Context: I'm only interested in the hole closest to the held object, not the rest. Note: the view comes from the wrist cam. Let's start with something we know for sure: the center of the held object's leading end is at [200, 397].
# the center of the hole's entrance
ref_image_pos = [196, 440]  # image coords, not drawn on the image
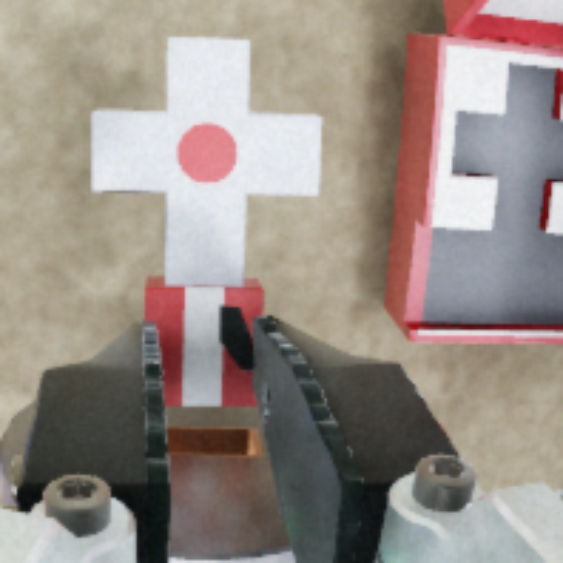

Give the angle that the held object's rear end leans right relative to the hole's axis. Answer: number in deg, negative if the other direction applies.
-1
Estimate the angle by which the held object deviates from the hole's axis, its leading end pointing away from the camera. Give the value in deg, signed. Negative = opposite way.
-4
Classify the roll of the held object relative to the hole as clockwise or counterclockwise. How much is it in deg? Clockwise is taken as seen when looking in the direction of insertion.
0 degrees
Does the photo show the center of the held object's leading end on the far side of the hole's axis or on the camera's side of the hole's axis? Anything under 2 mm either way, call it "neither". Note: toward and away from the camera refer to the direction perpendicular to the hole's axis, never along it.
neither
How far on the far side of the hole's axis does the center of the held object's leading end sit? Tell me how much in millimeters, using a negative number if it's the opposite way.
-0.4
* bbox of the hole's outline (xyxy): [138, 426, 255, 454]
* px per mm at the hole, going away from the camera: 2.9
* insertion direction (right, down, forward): [-0.03, 0.95, 0.30]
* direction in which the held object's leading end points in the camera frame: [-0.01, 0.97, 0.24]
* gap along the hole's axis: 8.1 mm
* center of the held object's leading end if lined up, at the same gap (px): [198, 396]
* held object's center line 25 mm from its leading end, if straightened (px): [208, 246]
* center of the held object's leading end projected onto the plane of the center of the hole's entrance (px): [197, 441]
